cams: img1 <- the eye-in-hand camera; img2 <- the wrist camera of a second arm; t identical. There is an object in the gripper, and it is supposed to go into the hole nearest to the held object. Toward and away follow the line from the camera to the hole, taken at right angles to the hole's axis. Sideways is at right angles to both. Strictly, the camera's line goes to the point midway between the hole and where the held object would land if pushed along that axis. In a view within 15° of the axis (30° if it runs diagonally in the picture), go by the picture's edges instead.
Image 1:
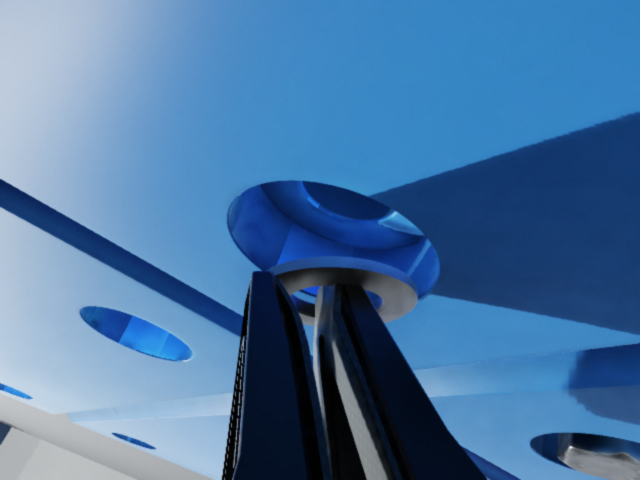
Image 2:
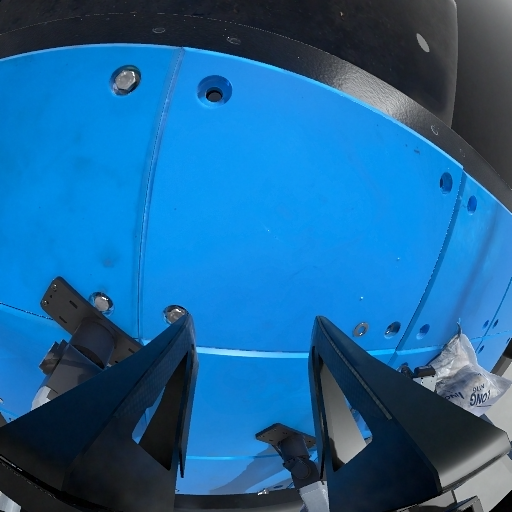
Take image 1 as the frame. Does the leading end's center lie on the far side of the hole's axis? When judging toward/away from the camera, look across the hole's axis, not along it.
Yes

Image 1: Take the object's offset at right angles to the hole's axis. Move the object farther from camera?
No

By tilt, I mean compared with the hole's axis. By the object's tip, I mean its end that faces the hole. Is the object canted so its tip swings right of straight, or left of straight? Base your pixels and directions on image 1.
Left

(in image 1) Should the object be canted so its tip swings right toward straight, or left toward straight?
Right

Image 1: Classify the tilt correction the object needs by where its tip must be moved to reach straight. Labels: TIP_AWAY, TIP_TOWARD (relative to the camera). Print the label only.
TIP_AWAY

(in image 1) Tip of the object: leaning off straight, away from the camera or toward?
Toward

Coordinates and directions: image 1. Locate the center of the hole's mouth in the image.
[329, 253]

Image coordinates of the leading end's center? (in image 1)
[336, 289]

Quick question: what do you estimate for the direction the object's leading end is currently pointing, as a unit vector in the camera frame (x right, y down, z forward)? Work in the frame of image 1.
[0.04, -0.89, 0.46]

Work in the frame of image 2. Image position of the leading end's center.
[401, 369]

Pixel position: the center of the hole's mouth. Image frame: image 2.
[401, 368]

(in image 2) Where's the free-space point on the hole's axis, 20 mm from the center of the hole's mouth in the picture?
[406, 374]

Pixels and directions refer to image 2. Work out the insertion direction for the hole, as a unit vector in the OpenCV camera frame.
[-0.18, -0.35, 0.92]

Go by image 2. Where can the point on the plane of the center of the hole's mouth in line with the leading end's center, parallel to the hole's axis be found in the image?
[400, 368]

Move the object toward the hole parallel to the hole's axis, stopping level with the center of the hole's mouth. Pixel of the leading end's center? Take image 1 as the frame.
[342, 268]
